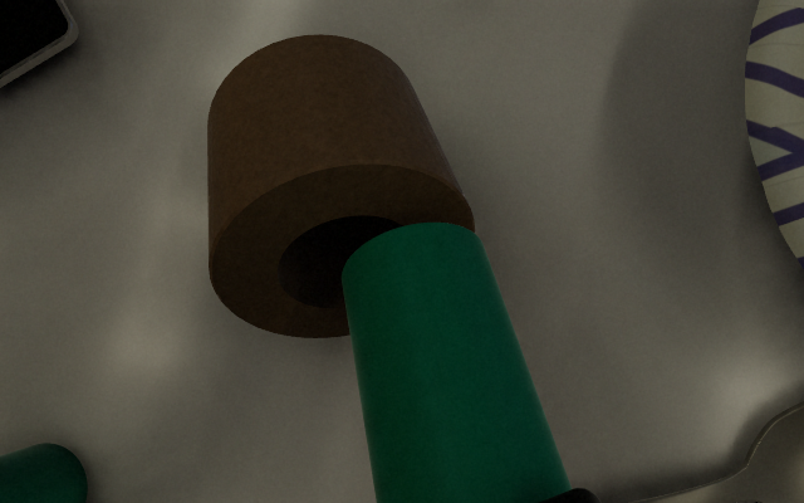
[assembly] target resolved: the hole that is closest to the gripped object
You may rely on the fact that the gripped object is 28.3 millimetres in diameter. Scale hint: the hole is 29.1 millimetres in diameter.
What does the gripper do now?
Swing the gripped object's tail end 3.2° right and 4.3° toward the camera, pivoting on its leading end. Shift the gripped object 12.1 mm left and 2.8 mm away from the camera. Then slide it straight in.
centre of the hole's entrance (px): (350, 266)
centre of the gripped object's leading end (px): (413, 267)
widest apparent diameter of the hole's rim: 143 px
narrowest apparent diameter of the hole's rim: 89 px
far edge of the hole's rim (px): (363, 303)
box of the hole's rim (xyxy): [277, 215, 418, 308]
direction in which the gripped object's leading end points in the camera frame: [-0.20, -0.80, 0.56]
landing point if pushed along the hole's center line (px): (404, 241)
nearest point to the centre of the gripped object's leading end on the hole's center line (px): (356, 292)
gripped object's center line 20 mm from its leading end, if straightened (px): (443, 357)
